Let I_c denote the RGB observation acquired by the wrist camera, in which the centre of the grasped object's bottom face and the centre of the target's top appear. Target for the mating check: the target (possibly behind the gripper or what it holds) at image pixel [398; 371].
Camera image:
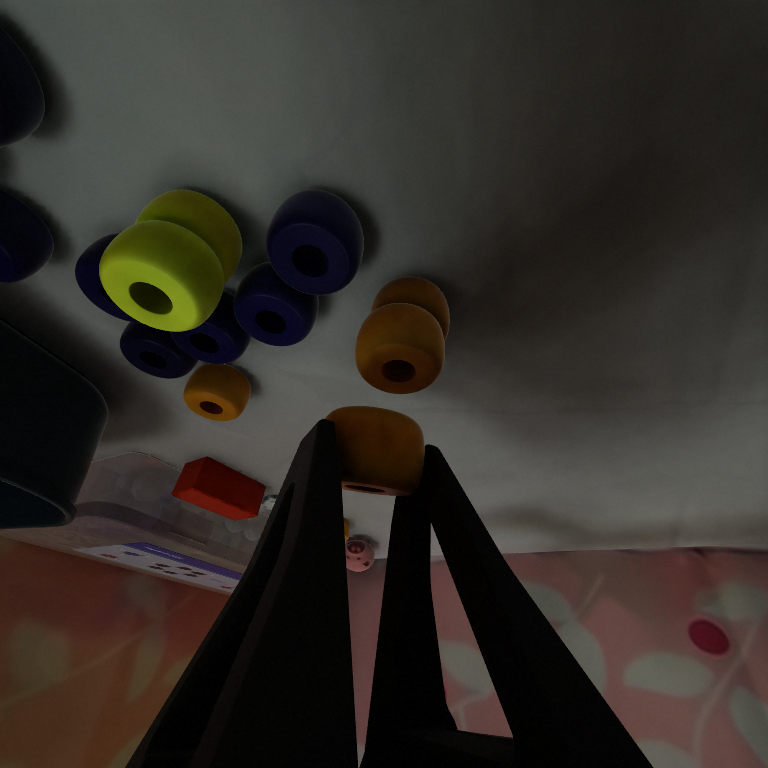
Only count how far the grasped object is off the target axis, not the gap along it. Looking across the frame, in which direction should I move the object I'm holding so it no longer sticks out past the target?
To the right.

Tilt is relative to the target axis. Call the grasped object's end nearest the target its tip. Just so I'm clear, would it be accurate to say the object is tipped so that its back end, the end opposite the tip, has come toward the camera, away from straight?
No

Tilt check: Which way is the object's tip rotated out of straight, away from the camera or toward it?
The tip is rotated 17° toward the camera.

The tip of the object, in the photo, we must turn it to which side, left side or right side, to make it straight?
left

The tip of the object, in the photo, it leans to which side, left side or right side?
right

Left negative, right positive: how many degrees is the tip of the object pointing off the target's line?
2°
